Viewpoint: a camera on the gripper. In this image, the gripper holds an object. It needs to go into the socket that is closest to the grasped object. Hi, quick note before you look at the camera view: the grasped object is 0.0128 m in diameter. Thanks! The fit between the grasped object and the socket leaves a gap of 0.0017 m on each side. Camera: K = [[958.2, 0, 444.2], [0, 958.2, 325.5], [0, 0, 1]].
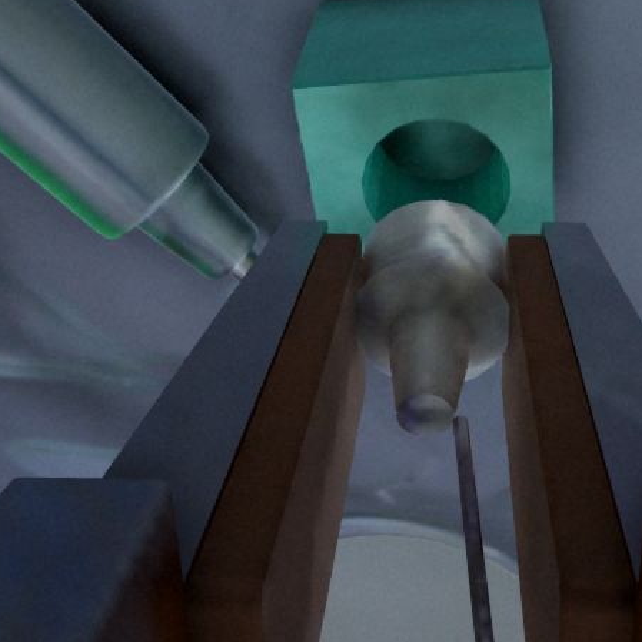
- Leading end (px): (436, 264)
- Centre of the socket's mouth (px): (436, 187)
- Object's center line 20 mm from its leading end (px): (424, 417)
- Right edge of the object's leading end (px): (509, 268)
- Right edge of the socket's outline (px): (511, 190)
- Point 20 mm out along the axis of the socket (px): (431, 292)
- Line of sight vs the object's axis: 33°
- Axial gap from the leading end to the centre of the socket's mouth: 22.2 mm
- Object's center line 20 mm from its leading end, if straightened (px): (429, 418)
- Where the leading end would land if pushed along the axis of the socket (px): (440, 150)

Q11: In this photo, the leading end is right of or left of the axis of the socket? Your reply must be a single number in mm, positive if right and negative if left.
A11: 0.3

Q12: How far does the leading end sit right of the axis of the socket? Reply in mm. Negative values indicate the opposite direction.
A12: 0.3

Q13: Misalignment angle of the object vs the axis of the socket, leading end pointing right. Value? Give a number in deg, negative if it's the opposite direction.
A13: 1

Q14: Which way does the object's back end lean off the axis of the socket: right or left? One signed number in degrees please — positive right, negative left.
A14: -1

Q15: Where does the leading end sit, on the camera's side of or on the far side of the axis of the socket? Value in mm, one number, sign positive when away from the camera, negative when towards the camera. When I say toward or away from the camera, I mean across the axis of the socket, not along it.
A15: -4.5

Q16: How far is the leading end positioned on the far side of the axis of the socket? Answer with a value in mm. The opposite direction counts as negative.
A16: -4.5
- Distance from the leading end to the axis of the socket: 4.5 mm
